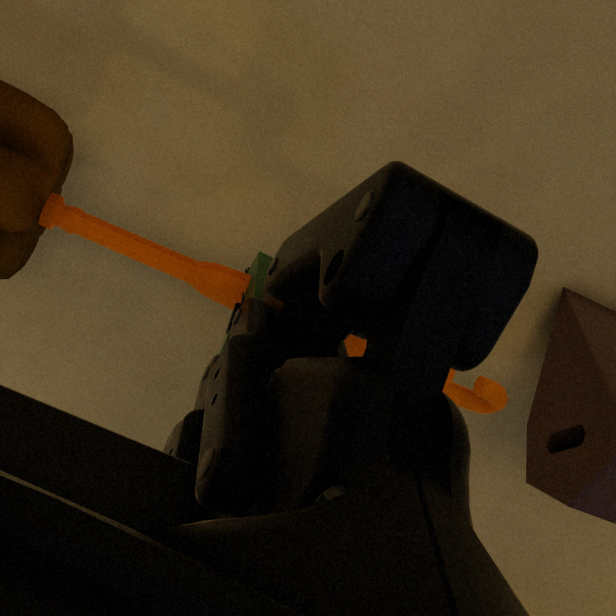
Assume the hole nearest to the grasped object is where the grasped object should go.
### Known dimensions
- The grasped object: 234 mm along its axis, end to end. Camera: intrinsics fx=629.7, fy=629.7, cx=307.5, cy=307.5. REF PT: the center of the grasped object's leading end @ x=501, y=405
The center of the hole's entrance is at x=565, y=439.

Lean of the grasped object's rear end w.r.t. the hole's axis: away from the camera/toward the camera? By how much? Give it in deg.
toward, 1°

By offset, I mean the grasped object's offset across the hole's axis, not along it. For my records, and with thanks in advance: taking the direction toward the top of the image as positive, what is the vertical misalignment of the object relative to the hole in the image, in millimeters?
+2.7 mm

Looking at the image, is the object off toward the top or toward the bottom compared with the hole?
It's off toward the top of the image.
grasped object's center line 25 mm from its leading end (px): x=439, y=378
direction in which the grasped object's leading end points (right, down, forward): [0.88, 0.39, 0.27]
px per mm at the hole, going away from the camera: 2.0
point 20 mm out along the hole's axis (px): x=518, y=420
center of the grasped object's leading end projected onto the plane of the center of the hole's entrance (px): x=565, y=431
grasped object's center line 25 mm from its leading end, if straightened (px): x=438, y=379
